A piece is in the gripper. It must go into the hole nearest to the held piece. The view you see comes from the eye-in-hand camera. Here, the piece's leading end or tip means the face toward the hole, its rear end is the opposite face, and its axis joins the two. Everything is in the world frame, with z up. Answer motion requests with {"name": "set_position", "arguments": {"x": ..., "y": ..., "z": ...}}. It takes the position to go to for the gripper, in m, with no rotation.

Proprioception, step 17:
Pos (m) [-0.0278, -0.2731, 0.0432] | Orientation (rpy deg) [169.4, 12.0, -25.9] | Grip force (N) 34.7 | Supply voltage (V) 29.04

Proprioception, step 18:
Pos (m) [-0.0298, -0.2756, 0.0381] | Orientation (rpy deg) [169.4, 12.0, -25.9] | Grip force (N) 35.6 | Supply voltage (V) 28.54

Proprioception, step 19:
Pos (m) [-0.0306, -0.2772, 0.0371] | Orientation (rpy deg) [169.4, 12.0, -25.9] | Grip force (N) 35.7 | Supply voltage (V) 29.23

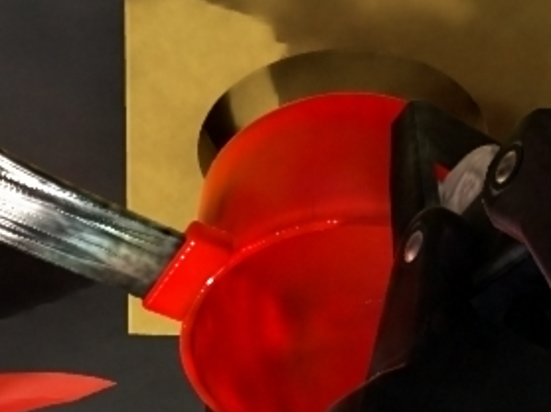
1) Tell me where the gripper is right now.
[-0.0306, -0.2772, 0.0371]
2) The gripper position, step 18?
[-0.0298, -0.2756, 0.0381]
